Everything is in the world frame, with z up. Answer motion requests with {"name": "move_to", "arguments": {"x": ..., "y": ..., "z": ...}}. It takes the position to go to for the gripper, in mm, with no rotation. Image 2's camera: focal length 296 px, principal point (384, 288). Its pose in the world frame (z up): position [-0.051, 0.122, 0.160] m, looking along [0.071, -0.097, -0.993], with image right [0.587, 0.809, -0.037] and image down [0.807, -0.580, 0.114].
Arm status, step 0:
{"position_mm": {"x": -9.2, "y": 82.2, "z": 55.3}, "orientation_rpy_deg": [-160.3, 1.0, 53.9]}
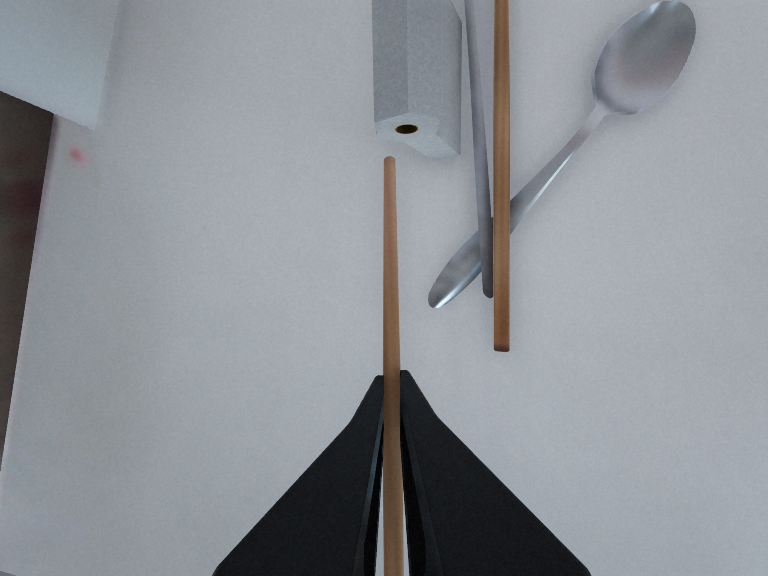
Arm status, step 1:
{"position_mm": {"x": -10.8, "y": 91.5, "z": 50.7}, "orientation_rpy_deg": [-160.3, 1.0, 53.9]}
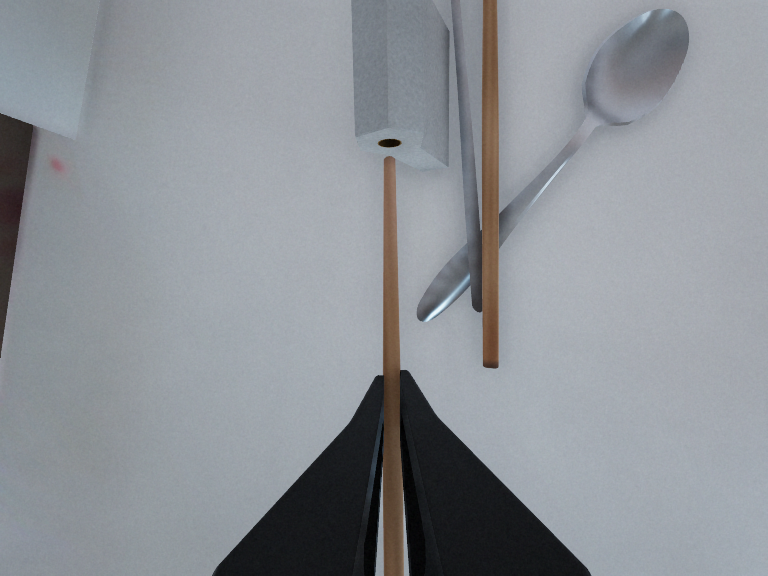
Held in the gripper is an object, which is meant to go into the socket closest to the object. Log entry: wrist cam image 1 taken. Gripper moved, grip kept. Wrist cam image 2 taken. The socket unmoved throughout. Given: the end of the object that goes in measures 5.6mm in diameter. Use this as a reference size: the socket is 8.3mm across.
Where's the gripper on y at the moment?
91.5
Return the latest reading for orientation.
[-160.3, 1.0, 53.9]
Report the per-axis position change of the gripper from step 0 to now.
{"x": -1.6, "y": 9.3, "z": -4.6}
